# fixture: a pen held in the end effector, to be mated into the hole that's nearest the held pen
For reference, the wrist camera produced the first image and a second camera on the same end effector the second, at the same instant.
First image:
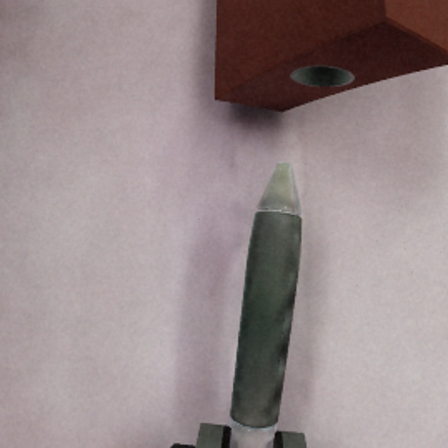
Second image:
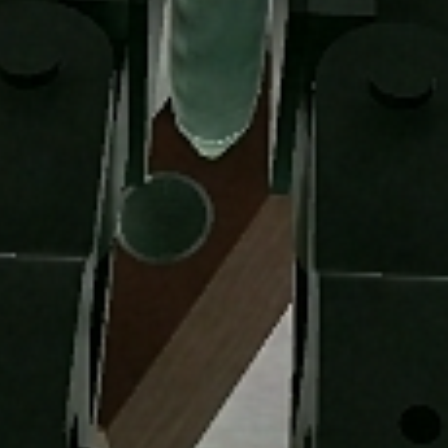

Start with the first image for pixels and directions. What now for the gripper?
Swing the pen's back end 5 degrees right, pivoting on its leading end. Shift the pen 7.3 mm right. Then push it straight in.
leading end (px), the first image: (284, 163)
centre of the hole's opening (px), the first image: (322, 76)
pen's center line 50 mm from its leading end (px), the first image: (256, 406)
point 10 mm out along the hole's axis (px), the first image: (322, 122)
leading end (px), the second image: (211, 146)
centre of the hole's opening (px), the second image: (163, 217)
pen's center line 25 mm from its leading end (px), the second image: (216, 44)
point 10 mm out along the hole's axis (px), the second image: (156, 182)
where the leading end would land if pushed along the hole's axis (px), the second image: (220, 215)
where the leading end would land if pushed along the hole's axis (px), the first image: (285, 75)

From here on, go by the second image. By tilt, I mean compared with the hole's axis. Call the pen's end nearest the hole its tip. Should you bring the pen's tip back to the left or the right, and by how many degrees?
The right, 5°

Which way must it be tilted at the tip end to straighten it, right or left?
right
